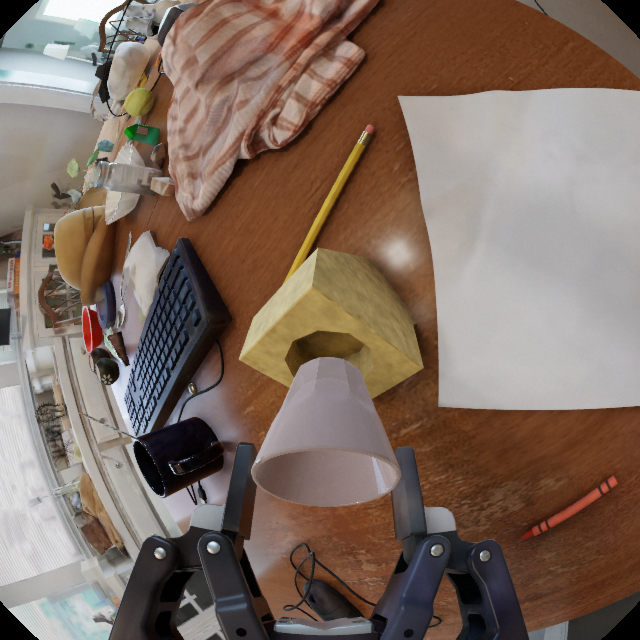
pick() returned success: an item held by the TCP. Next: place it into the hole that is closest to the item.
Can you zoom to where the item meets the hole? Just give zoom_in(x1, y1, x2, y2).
zoom_in(160, 250, 440, 530)
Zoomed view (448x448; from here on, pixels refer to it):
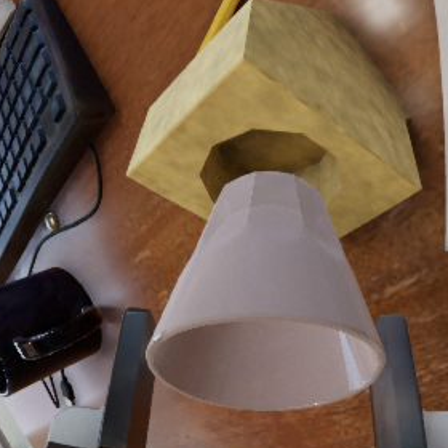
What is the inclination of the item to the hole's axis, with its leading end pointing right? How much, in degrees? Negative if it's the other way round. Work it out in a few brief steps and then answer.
Leading end at (269, 209)
50 mm back along its center line: (266, 349)
If it were straight, that would be at (260, 356)
The difference has a component of 4.9 px right
At about 3.91 px/mm, that's 4.9 / 3.91 = 1.3 mm
Its back end leans asin(1.3 / 50) = 1° that way, so its leading end points left
Answer: -1
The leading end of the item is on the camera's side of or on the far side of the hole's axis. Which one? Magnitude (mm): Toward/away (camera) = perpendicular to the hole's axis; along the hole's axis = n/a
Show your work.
Leading end at (269, 209), hole at (270, 181)
Gap along the axis ≈ 10.4 mm
Pushed straight in, it lands at (270, 185)
Its miss has a component of 3.9 px away from the camera
Scale that way ≈ 1.96 px/mm
Offset = 3.9 / 1.96 = 2.0 mm
Answer: Far side, 2.0 mm
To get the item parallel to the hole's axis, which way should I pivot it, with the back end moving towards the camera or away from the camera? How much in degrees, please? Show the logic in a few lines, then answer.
Leading end at (269, 209)
50 mm back along its center line: (266, 349)
If it were straight, that would be at (260, 356)
The difference has a component of 6.2 px towards the camera
At about 1.31 px/mm, that's 6.2 / 1.31 = 4.7 mm
Its back end leans asin(4.7 / 50) = 5° that way, so its leading end points away from the camera
Answer: Away, 5°
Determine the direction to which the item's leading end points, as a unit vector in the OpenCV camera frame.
[0.04, -0.57, 0.82]
